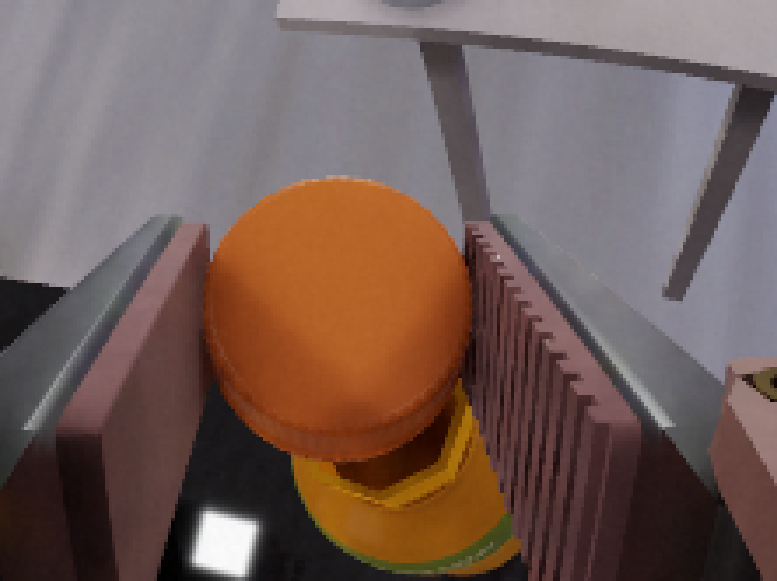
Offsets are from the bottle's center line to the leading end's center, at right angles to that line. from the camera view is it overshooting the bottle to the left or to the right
to the left

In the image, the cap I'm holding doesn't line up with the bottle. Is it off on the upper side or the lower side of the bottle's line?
upper

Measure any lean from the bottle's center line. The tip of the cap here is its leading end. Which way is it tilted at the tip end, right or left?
left
